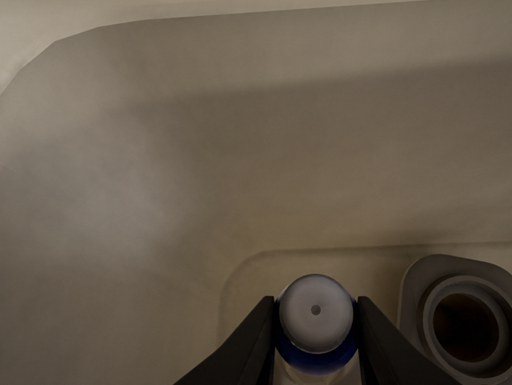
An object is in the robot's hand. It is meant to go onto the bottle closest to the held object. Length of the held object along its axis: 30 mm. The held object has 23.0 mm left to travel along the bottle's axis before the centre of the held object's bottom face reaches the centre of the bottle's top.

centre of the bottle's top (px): [312, 355]
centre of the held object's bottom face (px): [316, 328]
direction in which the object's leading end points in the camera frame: [0.06, 0.53, 0.84]
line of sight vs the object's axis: 8 degrees
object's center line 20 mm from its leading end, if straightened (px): [316, 330]
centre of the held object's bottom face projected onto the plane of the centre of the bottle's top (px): [316, 326]
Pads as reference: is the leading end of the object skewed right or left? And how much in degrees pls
0 degrees
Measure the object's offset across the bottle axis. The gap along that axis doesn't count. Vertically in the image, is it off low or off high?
High
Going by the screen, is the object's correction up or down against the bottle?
The correction is down on the screen.
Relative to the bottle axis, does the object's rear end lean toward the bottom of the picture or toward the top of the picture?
up
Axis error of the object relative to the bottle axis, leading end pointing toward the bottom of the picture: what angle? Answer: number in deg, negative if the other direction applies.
10
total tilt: 10 degrees
